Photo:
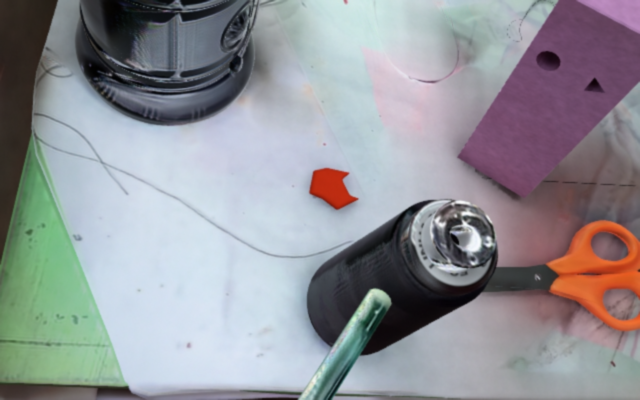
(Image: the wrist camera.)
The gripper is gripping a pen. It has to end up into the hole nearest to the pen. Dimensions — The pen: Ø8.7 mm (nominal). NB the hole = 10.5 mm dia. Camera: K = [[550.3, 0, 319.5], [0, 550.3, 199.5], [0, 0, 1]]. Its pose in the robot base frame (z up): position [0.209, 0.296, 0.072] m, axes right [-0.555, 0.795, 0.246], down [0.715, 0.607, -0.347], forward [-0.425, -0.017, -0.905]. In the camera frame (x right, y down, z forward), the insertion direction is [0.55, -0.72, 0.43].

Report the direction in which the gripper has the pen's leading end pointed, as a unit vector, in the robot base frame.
[-1.00, 0.00, -0.02]
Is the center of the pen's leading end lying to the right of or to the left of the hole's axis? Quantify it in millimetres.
Left, 6 mm
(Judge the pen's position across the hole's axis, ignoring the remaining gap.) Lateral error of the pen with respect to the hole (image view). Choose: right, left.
Left
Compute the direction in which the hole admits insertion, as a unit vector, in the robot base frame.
[-1.00, 0.00, 0.00]
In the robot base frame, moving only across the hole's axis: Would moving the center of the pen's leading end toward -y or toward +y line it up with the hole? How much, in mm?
+y, 6 mm
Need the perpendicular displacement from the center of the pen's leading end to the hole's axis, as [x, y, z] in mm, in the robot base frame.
[0.0, 6.1, -0.4]
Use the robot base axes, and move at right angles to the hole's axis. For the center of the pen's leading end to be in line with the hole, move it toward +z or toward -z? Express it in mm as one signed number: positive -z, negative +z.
0
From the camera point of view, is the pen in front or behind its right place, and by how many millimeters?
In front, 2 mm
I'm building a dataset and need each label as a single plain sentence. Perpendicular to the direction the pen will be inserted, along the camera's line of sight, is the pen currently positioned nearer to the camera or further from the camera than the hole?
It is positioned nearer to the camera.
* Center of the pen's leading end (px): (381, 295)
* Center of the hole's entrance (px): (548, 61)
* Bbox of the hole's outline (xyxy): [536, 51, 560, 70]
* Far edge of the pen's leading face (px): (379, 299)
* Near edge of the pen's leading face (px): (384, 290)
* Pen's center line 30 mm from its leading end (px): (333, 369)
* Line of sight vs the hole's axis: 41°
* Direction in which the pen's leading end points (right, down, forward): [0.55, -0.71, 0.45]
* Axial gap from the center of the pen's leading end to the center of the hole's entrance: 137 mm
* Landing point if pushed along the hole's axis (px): (537, 52)
